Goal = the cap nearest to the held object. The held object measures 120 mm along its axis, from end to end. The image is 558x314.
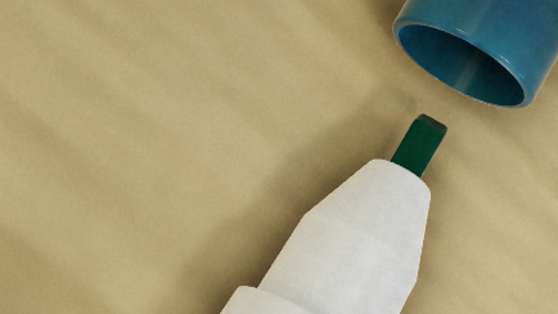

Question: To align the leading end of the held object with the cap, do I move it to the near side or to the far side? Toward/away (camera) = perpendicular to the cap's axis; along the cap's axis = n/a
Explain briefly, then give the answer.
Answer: Leading end at (437, 115), cap at (460, 66)
Gap along the axis ≈ 3.4 mm
Pushed straight in, it lands at (454, 85)
Its miss has a component of 19.5 px to the far side
Scale that way ≈ 3.46 px/mm
Offset = 19.5 / 3.46 = 5.6 mm
Answer: near side

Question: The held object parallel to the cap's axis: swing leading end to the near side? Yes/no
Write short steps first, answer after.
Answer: If it were straight, the held object would be seen about 73° from end-on
It's seen about 69° from end-on
Its back end leans 73 - 69 = 4° to the near side, so its leading end points to the far side
Answer: yes
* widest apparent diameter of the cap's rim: 142 px
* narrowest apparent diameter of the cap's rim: 47 px
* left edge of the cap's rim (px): (399, 31)
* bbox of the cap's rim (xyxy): [398, 25, 523, 105]
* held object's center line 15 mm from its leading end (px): (361, 247)
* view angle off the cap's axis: 71°
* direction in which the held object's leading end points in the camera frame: [0.49, -0.85, 0.20]
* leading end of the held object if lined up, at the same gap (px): (443, 97)
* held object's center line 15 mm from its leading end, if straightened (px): (360, 249)
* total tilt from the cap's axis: 4°
